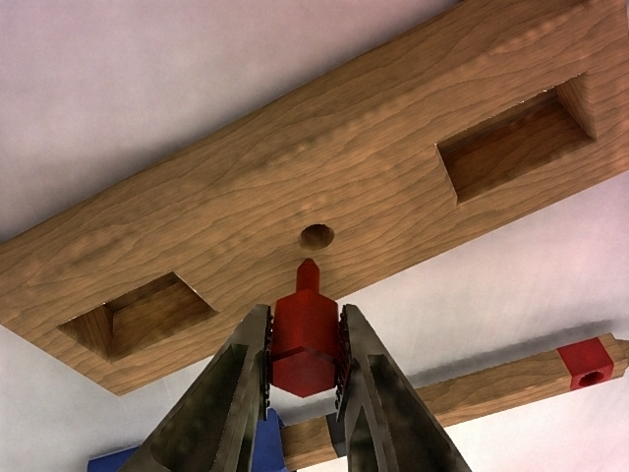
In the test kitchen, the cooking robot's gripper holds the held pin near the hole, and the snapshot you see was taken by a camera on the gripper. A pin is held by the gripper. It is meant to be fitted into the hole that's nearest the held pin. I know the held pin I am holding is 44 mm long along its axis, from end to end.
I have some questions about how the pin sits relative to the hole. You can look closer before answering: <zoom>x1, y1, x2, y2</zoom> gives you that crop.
<zoom>230, 200, 370, 340</zoom>
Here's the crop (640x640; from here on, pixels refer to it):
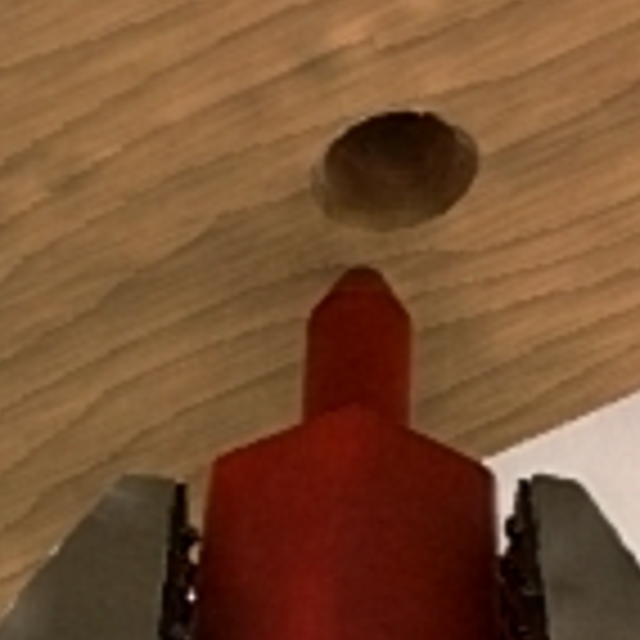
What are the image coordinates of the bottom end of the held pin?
(362, 282)
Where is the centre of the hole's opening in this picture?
(394, 172)
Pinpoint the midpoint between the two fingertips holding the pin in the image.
(349, 545)
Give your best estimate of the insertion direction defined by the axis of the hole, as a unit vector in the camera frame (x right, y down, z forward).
[-0.18, -0.70, 0.69]
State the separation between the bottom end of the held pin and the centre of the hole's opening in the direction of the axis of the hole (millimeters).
1.4 mm
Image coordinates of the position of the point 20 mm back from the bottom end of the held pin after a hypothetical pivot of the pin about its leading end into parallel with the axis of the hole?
(420, 519)
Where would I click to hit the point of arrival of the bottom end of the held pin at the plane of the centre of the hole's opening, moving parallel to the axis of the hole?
(358, 267)
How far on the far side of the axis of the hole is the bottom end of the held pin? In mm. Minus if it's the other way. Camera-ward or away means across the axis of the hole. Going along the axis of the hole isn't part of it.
8.0
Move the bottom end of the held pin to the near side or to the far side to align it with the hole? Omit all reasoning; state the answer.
Near side
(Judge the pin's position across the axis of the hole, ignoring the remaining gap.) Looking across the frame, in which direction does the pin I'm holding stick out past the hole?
To the left.
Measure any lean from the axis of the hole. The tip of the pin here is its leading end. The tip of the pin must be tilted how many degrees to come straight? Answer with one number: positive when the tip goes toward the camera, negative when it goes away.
+11°
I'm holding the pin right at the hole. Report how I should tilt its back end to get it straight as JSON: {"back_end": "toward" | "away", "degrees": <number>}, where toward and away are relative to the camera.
{"back_end": "away", "degrees": 11}
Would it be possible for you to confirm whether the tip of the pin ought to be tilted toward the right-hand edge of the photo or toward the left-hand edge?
It ought to be tilted toward the left-hand edge.
